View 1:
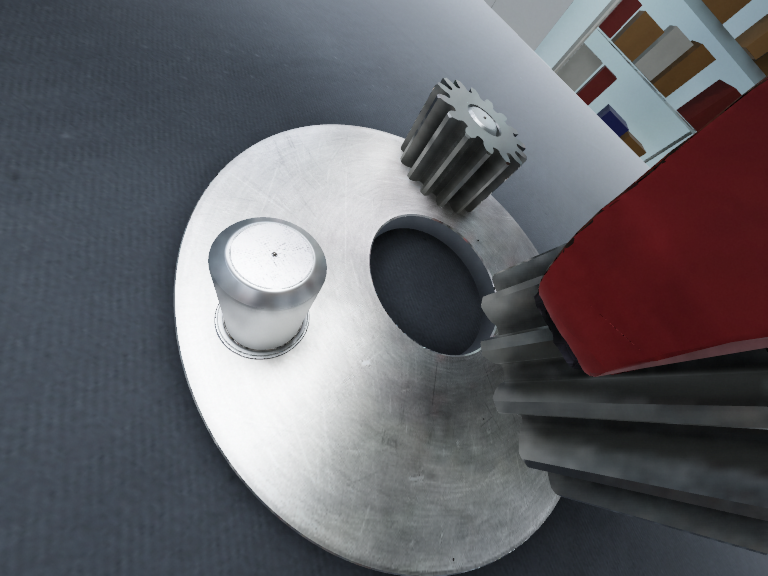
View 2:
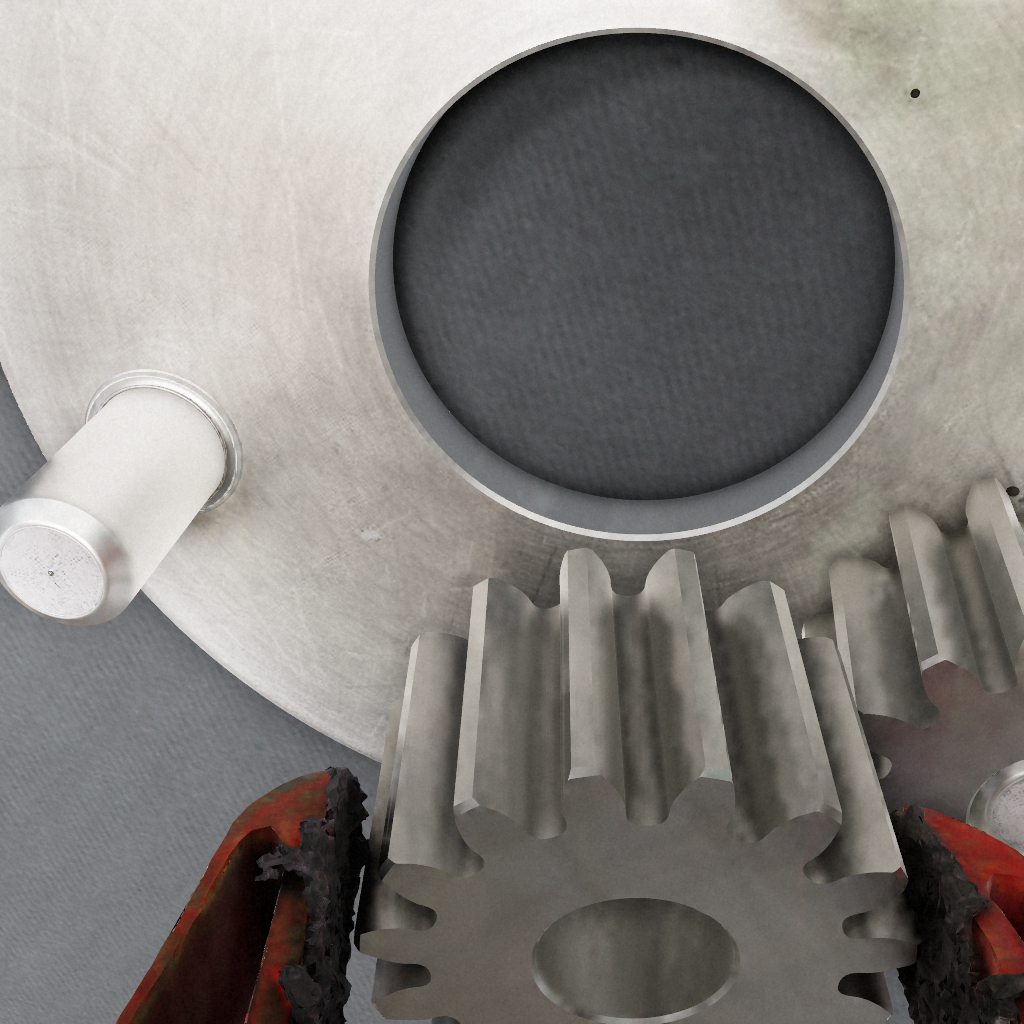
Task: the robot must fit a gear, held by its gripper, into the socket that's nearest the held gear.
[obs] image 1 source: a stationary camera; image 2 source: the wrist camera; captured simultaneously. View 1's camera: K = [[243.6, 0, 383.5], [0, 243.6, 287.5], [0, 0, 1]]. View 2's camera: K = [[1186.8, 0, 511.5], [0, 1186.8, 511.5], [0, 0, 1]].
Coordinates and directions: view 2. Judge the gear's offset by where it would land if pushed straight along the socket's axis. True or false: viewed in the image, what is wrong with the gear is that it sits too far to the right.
True

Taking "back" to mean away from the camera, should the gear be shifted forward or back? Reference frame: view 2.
forward

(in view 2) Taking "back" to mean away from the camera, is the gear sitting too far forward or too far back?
too far back

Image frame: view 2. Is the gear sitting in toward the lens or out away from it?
out

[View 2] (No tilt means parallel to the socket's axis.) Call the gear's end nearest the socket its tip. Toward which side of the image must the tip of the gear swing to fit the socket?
Right

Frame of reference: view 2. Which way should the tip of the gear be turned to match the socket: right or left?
Right

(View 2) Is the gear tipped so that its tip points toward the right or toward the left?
Its tip points toward the left.

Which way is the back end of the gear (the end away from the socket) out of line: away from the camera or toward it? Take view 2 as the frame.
Away from the camera

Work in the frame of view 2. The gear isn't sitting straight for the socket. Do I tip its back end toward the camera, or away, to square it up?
Toward

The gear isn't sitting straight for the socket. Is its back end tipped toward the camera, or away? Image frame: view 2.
Away
